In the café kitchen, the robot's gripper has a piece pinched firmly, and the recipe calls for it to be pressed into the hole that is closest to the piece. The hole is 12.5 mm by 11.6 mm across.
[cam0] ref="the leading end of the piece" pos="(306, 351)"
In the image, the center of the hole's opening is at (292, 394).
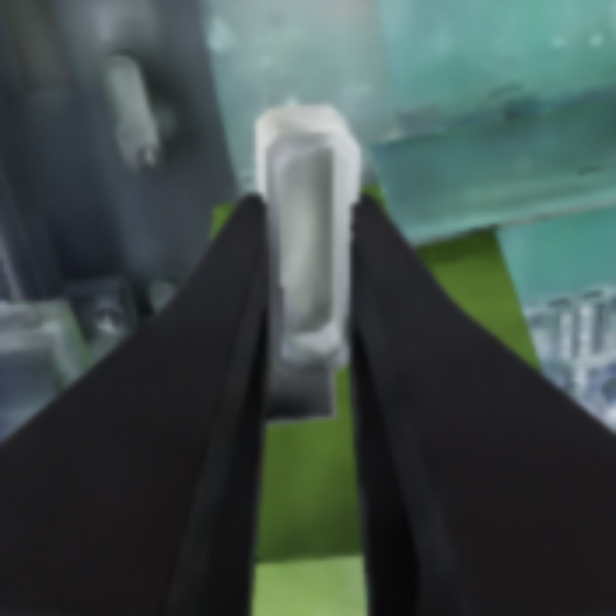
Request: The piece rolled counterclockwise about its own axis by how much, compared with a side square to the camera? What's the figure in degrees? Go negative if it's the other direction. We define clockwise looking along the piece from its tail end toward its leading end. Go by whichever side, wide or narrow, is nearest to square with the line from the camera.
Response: 10
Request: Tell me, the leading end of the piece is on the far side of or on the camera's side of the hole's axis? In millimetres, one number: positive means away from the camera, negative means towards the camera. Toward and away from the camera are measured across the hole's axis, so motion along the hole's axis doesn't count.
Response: -9.8
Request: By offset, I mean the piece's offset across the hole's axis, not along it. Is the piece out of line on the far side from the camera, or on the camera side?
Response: On the camera side, 9.8 mm.
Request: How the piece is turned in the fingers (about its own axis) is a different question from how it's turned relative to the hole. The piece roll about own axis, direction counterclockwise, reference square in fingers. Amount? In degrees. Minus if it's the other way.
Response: 9
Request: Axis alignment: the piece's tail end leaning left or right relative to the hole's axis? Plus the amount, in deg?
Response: right, 9°
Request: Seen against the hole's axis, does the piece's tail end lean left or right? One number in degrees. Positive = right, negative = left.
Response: 9
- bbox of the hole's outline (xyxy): [252, 366, 332, 423]
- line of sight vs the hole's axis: 46°
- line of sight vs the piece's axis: 52°
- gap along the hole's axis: 17.3 mm
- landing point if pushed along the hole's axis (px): (322, 432)
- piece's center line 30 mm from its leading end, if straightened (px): (271, 171)
